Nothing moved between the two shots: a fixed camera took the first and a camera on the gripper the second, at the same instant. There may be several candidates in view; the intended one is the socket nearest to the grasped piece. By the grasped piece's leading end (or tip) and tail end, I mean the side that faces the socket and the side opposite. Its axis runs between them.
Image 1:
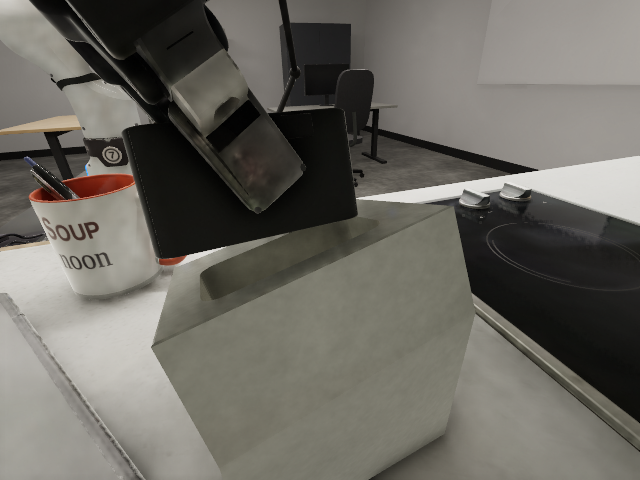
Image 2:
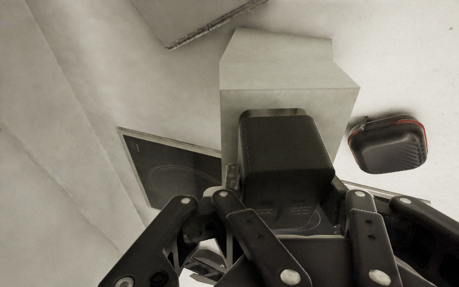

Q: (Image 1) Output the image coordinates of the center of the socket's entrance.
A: (285, 248)
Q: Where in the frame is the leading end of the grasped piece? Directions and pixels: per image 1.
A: (259, 229)
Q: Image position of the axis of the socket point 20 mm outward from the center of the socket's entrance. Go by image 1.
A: (269, 205)
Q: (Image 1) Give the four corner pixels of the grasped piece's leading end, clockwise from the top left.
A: (166, 241), (320, 209), (366, 215), (152, 263)
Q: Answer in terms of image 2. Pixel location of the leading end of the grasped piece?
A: (270, 154)
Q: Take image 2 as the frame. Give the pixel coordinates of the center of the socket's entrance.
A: (269, 151)
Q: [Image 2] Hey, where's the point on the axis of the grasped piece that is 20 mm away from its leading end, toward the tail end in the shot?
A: (275, 177)
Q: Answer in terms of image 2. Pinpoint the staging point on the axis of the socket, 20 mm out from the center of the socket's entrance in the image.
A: (273, 169)
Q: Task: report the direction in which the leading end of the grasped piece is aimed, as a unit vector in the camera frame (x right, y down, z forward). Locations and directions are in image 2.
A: [-0.05, -0.75, 0.66]
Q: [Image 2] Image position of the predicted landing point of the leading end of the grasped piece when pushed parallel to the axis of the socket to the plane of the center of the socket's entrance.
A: (267, 143)
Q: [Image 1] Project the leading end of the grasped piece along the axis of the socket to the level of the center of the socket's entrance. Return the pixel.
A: (269, 256)
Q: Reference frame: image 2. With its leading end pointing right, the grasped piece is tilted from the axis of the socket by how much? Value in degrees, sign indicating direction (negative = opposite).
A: +2
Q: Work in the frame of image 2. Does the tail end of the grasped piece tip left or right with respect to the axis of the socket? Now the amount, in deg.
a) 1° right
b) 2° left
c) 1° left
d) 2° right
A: b
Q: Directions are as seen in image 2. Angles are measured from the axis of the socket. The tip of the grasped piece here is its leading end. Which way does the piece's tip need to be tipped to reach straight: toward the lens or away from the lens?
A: Away from the lens, by 10°.
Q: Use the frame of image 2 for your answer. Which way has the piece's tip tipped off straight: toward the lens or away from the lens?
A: Toward the lens, by 10°.
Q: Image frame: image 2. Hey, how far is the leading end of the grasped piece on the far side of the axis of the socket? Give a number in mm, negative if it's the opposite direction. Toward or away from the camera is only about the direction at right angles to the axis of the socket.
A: -8.2
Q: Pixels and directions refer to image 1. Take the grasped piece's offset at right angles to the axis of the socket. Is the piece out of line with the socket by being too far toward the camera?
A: Yes
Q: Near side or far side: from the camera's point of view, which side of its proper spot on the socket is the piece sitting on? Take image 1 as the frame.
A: Near side
